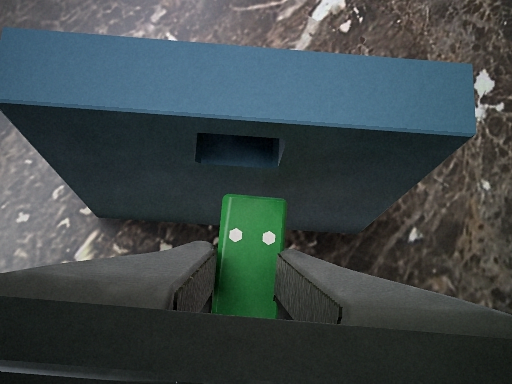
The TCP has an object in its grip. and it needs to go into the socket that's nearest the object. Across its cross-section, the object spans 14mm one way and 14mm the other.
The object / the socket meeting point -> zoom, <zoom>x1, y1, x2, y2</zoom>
<zoom>110, 80, 400, 370</zoom>
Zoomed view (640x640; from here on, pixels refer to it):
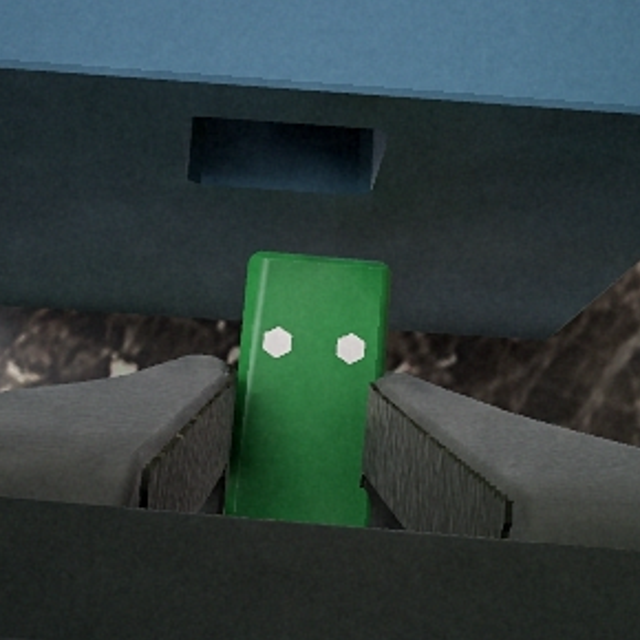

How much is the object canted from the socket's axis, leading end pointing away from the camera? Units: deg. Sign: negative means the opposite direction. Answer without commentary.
-2

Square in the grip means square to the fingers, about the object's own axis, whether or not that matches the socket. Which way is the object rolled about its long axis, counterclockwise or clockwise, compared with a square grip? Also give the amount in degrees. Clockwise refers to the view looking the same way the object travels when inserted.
0 degrees

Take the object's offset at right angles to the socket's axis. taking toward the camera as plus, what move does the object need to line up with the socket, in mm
+7.4 mm

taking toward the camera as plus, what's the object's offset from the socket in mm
-7.4 mm

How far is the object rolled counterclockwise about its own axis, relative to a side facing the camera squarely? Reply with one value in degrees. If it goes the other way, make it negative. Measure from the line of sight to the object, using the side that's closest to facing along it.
-1

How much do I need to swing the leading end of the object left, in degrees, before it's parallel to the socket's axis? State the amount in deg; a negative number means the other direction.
2

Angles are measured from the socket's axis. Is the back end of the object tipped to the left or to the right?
left

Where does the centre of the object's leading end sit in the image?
[318, 270]

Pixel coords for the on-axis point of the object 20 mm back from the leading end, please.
[302, 467]

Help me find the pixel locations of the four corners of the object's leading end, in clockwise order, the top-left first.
[249, 247], [393, 260], [380, 290], [251, 279]

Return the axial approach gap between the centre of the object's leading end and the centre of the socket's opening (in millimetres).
9.2 mm

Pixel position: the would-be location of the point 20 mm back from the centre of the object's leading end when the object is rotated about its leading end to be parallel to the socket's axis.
[307, 467]

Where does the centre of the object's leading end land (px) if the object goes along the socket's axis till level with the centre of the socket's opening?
[323, 185]
